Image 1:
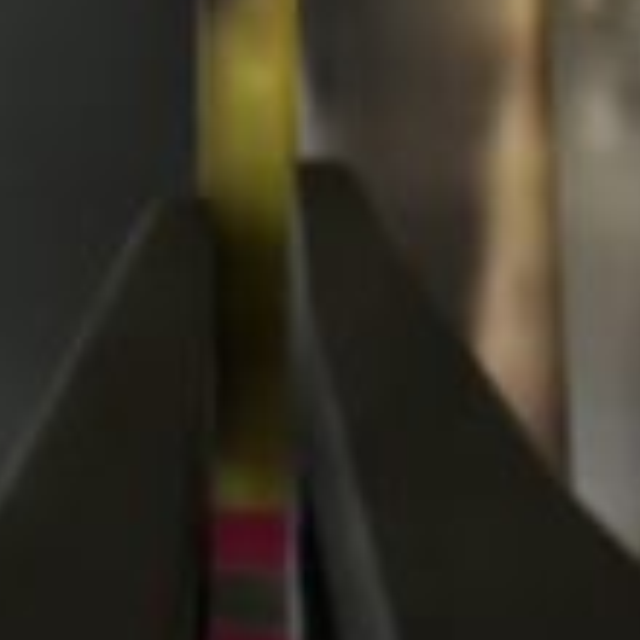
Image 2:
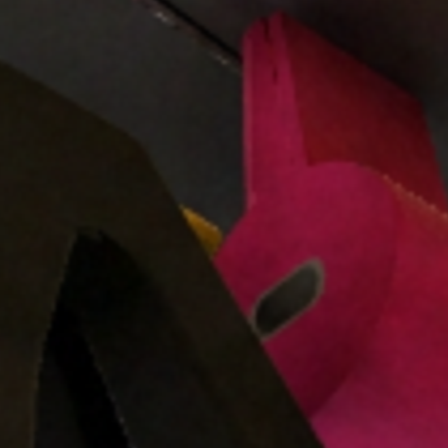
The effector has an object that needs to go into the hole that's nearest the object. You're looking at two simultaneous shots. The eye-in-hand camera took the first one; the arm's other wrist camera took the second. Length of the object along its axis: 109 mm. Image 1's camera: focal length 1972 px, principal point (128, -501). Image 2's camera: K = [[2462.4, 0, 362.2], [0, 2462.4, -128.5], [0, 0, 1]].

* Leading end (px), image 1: (248, 497)
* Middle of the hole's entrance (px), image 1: (250, 597)
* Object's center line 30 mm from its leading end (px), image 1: (257, 46)
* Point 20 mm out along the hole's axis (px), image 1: (257, 335)
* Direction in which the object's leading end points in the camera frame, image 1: [0.00, 0.95, 0.31]
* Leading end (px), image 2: (199, 257)
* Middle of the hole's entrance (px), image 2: (286, 300)
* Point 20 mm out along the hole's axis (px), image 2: (73, 179)
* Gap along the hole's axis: 8 mm
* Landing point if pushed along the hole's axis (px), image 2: (283, 304)
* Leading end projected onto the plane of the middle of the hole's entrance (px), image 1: (245, 600)
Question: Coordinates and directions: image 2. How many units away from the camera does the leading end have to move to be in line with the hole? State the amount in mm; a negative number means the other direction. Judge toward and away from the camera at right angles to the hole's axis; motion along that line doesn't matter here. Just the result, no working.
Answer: 0
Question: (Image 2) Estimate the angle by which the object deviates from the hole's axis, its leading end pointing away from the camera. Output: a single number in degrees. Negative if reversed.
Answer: -3
